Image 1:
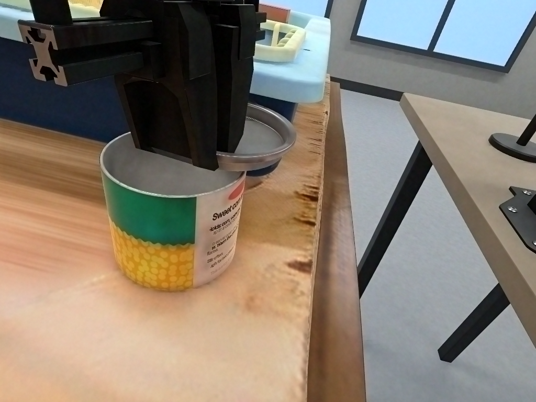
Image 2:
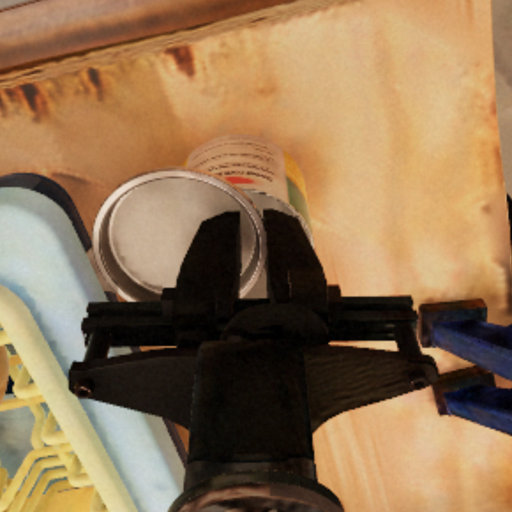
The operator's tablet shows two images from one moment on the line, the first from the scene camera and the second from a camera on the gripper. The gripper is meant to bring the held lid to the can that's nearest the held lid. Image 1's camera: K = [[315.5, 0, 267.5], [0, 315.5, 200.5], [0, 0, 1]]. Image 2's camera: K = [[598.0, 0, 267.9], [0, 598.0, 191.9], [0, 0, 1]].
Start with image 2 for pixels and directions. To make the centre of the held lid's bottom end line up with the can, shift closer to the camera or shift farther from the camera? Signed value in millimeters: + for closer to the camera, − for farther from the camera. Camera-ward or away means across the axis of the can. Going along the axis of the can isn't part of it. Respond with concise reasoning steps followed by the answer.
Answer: Image 2: leading end at (182, 236), can at (237, 256)
Image 1: leading end at (226, 139), can at (177, 155)
Let g be the gap along the axis, d the offset away from image 2's camera, and s the offset to the right in image 2
s ≈ -21.3 mm
In image 2 it looks -6.8 mm out along the axis: 0.55 g + 0.83 d + 0.07 s = -6.8
In image 1 it looks 8.1 mm out along the axis: 0.87 g + 0.35 d - 0.34 s = 8.1
Solving: g = 4.9 mm, d = -9.6 mm
Answer: -9.6

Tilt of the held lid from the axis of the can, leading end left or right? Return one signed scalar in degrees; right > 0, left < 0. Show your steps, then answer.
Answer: Leading end at (182, 236)
10 mm back along its center line: (179, 250)
If it were straight, that would be at (179, 250)
The difference has a component of 0.1 px right
At about 2.85 px/mm, that's 0.1 / 2.85 = 0.0 mm
Its back end leans asin(0.0 / 10) = 0° that way
Answer: 0

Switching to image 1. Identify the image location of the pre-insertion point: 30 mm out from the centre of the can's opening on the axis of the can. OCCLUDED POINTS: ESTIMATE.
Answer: (177, 84)

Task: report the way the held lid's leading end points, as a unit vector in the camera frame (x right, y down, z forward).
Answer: [-0.17, 0.79, 0.59]

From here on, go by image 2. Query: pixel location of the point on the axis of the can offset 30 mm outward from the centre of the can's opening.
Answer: (235, 305)

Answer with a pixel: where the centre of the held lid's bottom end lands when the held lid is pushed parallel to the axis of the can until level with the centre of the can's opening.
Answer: (184, 229)

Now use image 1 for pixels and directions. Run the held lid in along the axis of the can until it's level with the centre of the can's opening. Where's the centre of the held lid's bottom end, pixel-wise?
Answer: (225, 148)
